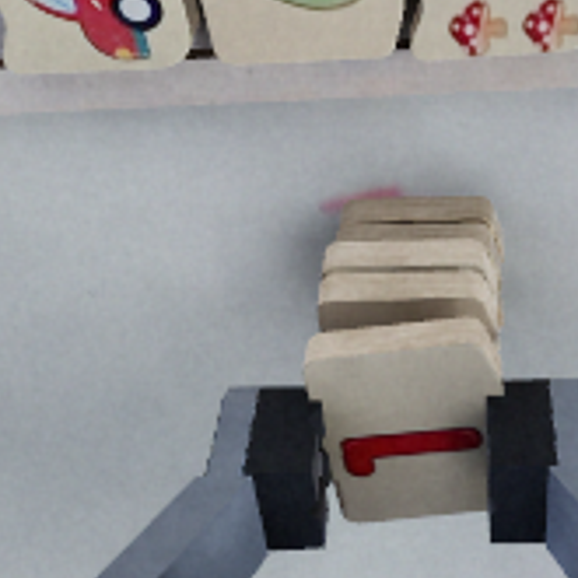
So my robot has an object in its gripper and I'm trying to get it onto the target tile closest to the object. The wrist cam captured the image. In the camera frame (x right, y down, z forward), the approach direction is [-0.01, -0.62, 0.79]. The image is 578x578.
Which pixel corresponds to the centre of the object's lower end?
[416, 410]

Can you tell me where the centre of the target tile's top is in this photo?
[411, 372]

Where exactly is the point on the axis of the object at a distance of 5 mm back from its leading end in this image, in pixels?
[415, 435]

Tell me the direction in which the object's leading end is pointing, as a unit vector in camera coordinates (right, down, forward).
[-0.02, -0.50, 0.86]

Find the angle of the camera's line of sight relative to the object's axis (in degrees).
46°

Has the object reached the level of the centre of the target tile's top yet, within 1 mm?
No

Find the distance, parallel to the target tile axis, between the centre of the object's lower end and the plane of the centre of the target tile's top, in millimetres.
10 mm

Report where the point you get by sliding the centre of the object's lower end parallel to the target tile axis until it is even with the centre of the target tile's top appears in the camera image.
[418, 359]

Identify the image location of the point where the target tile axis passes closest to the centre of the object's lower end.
[409, 423]

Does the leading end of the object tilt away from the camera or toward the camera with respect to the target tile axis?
Away

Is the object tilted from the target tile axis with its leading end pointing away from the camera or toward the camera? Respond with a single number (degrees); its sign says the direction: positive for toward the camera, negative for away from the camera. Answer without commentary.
-8

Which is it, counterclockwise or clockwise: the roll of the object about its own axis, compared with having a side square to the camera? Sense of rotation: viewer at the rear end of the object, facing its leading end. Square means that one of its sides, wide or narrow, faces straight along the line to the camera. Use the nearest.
Counterclockwise

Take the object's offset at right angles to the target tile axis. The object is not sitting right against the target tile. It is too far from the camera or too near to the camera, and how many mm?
Too near to the camera, by 4 mm.

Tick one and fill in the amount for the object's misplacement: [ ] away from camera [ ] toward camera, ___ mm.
Toward camera, 4 mm

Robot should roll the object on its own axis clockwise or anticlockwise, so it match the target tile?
clockwise

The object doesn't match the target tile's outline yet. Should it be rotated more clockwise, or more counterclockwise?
It should be rotated more clockwise.

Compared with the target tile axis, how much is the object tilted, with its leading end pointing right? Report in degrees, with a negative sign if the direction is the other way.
0

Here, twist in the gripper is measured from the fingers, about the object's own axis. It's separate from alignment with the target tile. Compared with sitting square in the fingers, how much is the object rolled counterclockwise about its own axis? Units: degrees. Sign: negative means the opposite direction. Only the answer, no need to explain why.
6
